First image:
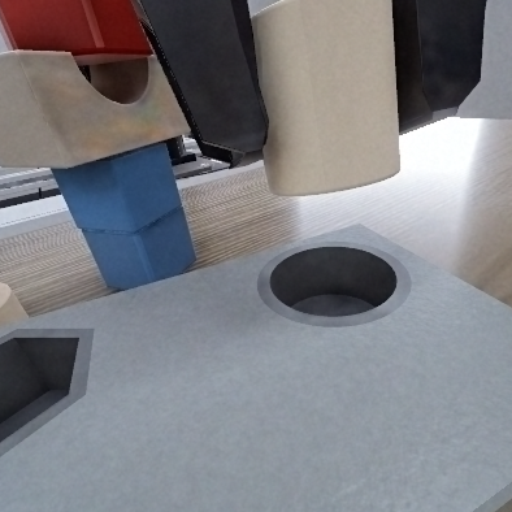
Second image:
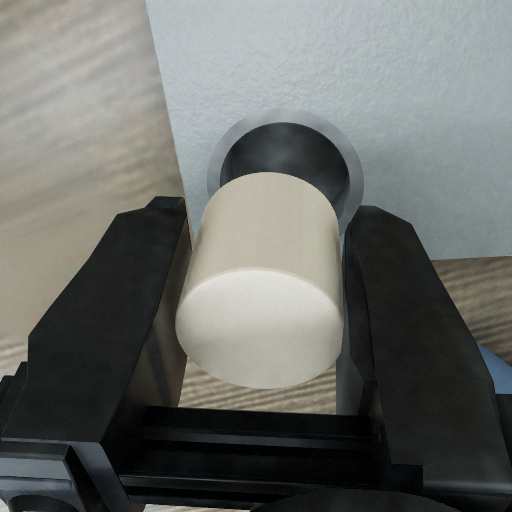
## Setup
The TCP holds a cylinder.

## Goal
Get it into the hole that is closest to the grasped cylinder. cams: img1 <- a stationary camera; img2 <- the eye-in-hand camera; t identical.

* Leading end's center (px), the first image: [332, 181]
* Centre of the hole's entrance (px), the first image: [331, 275]
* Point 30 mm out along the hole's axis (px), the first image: [329, 157]
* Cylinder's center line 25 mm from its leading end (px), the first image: [315, 50]
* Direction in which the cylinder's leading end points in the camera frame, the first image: [0.18, 0.91, 0.36]
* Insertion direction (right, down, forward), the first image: [0.08, 0.86, 0.50]
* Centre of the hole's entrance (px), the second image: [283, 187]
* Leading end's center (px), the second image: [269, 230]
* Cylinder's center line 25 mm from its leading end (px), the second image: [261, 315]
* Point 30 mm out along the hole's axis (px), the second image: [270, 241]
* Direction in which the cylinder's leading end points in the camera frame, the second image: [0.08, -0.62, 0.78]
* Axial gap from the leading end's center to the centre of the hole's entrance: 25 mm
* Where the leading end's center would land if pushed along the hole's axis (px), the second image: [280, 187]
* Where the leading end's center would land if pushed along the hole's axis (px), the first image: [334, 274]

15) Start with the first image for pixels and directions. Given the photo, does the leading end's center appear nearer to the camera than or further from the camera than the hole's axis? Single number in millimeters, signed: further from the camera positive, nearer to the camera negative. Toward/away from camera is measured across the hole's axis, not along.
0

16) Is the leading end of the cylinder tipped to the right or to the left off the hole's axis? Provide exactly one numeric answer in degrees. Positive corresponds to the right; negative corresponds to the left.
6.7

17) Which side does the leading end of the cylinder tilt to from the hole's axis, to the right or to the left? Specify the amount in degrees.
Right, 6.7 degrees

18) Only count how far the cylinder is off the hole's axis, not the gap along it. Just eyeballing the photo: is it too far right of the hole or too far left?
It's too far right.

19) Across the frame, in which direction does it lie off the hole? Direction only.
right

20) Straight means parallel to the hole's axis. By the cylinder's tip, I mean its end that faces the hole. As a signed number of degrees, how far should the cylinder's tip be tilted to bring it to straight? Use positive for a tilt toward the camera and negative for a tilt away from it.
-7.8°

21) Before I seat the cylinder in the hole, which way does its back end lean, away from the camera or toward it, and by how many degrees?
Away from the camera, by 7.8 degrees.
